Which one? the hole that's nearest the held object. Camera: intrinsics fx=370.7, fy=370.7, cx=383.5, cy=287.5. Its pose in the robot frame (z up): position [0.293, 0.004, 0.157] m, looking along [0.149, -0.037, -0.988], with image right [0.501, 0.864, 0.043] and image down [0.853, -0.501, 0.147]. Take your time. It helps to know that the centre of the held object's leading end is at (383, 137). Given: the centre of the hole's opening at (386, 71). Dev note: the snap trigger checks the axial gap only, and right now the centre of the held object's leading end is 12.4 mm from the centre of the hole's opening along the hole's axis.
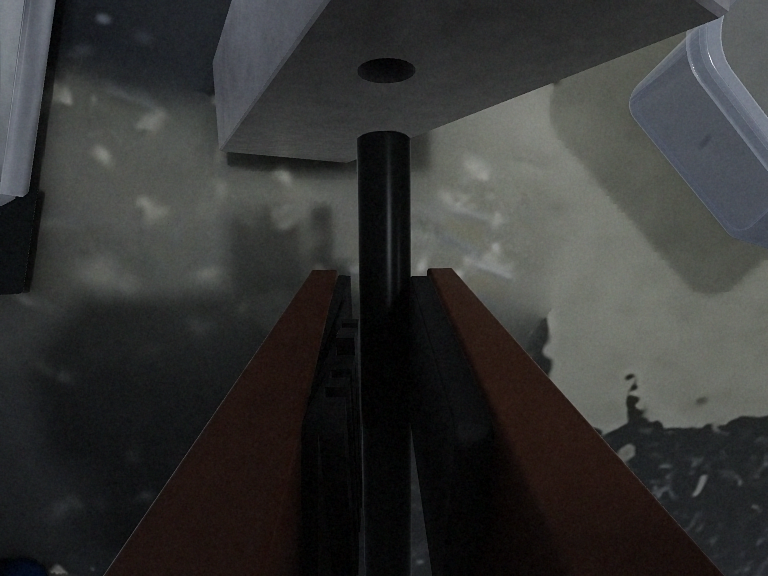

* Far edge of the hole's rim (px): (386, 83)
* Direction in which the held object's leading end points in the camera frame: [-0.01, -0.99, -0.12]
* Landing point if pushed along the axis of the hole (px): (382, 55)
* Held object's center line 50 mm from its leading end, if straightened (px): (387, 420)

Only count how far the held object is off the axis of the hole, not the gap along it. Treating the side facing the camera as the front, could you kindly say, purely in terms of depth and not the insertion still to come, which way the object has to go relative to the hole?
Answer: Toward the back

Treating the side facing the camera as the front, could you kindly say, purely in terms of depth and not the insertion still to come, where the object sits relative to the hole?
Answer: In front of it

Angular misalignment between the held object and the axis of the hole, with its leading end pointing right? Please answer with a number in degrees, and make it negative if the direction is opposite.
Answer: 0

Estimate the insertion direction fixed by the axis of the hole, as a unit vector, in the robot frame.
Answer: [-0.87, 0.49, 0.00]

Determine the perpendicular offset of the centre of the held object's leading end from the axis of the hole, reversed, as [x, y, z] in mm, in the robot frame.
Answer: [0.4, 0.8, -5.9]

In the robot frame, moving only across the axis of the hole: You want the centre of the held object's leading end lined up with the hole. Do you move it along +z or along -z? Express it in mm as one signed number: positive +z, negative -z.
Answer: -6

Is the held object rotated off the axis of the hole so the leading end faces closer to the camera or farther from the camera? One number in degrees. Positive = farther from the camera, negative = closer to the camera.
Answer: 2

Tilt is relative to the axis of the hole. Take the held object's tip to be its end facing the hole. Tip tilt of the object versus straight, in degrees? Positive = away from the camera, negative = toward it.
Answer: +2°

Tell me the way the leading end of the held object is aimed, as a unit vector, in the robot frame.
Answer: [-0.87, 0.49, -0.03]

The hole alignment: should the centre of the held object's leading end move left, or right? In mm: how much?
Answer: Right, 1 mm

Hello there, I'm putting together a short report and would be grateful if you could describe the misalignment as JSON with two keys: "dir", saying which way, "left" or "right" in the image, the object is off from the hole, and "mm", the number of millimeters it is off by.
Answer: {"dir": "left", "mm": 1}
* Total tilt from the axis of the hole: 2 deg
